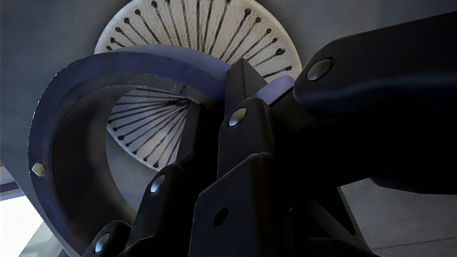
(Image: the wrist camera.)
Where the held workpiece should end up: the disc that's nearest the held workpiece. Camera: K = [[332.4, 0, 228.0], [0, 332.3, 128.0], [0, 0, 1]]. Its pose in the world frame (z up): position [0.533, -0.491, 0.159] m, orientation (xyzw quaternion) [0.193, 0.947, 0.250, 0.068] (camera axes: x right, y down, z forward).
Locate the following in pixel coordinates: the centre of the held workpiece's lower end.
(168, 157)
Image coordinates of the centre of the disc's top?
(197, 98)
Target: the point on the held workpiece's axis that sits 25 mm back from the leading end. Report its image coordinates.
(142, 187)
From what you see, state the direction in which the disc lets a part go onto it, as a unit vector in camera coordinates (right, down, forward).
[0.03, -0.50, 0.87]
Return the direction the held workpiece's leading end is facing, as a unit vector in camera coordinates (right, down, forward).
[0.19, -0.33, 0.93]
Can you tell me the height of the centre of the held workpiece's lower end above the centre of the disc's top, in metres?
0.034 m
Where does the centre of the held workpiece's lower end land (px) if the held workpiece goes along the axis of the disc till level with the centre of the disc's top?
(181, 119)
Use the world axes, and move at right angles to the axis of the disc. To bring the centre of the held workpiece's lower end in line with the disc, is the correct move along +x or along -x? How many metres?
-x, 0.013 m
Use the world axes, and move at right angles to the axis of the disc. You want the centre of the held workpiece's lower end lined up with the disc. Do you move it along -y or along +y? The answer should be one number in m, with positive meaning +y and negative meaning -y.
-0.007
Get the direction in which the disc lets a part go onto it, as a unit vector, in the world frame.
[0.00, 0.00, -1.00]
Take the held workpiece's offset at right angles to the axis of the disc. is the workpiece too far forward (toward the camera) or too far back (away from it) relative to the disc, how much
too far back, 14 mm
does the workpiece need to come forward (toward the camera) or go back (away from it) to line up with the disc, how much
forward, 14 mm
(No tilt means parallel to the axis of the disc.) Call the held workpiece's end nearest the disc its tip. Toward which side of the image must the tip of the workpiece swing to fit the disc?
Left
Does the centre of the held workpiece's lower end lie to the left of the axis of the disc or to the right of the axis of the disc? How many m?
left, 0.005 m
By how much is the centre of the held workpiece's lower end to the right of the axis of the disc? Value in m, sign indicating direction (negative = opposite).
-0.005
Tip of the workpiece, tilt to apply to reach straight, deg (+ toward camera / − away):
7°
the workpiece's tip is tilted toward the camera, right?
no
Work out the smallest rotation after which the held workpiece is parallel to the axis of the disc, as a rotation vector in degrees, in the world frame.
[-13, -4, 0]
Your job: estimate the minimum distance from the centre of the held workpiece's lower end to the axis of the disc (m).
0.015 m
